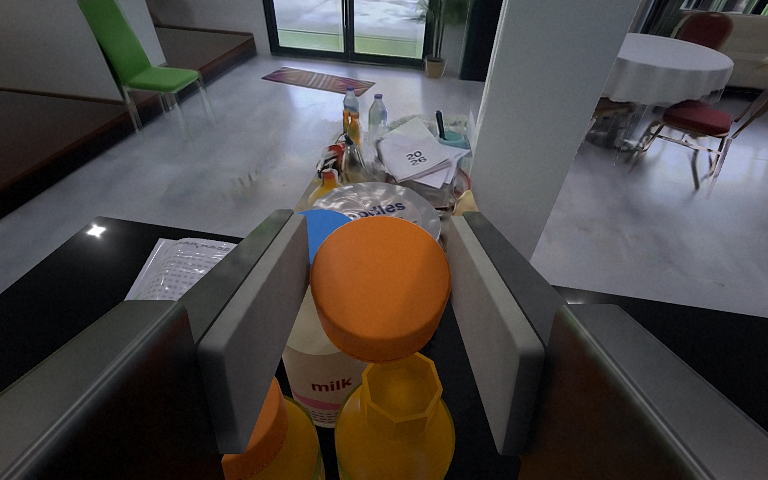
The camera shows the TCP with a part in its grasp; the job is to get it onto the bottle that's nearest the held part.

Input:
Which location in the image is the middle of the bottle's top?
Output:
(401, 381)
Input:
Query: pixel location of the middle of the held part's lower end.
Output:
(379, 301)
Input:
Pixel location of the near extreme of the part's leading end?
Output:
(371, 363)
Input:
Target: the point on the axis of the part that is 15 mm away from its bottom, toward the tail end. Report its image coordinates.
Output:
(380, 275)
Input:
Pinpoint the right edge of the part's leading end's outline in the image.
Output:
(441, 308)
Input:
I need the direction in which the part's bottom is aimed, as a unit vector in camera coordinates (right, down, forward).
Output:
[-0.03, 0.53, 0.84]
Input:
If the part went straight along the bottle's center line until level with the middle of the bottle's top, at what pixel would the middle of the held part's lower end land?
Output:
(376, 375)
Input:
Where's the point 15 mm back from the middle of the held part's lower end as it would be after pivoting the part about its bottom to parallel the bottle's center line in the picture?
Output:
(381, 261)
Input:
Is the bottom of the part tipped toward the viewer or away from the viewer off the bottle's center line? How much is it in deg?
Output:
Away, 16 degrees
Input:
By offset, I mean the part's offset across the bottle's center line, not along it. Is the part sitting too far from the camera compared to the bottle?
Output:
Yes
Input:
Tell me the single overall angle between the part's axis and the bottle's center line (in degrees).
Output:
16 degrees
